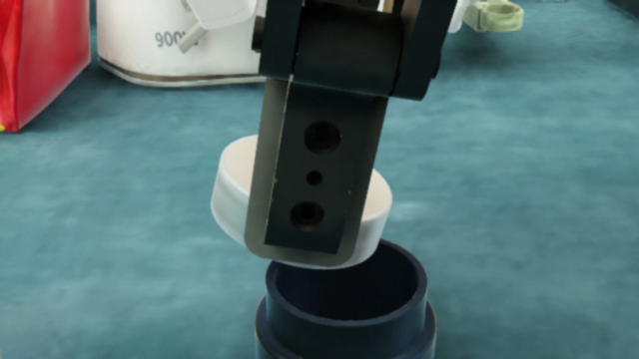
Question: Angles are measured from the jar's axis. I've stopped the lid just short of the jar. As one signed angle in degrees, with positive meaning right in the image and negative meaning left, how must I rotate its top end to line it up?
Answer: -14°
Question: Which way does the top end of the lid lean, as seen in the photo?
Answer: Right
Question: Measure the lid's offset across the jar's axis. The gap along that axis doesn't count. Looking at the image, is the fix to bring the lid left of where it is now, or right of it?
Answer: The fix is to bring it right.
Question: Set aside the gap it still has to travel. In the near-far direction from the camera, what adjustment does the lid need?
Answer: Move it nearer the camera.
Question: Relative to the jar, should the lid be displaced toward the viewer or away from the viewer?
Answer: Toward the viewer
